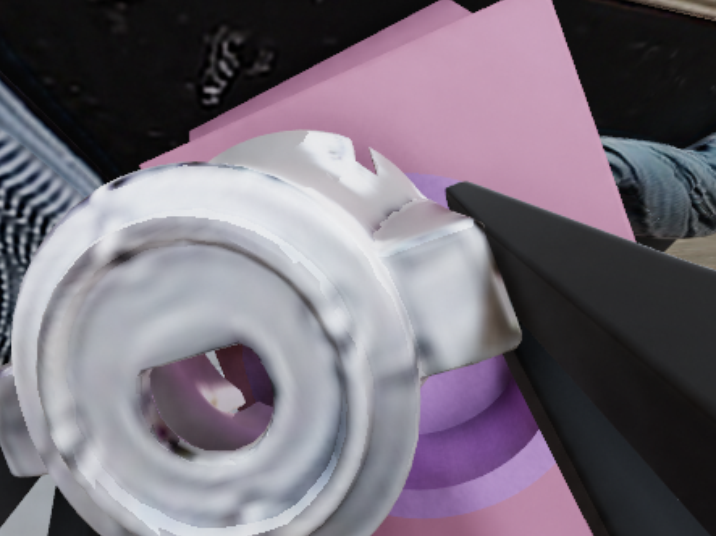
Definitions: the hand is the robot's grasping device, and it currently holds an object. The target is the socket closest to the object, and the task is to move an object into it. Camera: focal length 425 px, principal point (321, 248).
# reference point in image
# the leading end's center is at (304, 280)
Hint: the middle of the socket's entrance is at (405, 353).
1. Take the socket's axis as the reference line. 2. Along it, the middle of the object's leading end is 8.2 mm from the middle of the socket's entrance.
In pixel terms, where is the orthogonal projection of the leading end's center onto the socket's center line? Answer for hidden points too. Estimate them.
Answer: (407, 366)
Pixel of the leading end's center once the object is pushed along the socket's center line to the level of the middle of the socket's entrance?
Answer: (310, 274)
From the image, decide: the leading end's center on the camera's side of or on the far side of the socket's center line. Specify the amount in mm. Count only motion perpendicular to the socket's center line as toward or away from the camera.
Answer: 12.0 mm to the camera's side
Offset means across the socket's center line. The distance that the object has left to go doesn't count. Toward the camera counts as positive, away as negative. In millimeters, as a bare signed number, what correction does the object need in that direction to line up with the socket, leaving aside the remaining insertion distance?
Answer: -12.0
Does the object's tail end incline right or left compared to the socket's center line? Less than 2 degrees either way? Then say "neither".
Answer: neither
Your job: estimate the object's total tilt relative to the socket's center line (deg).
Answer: 1
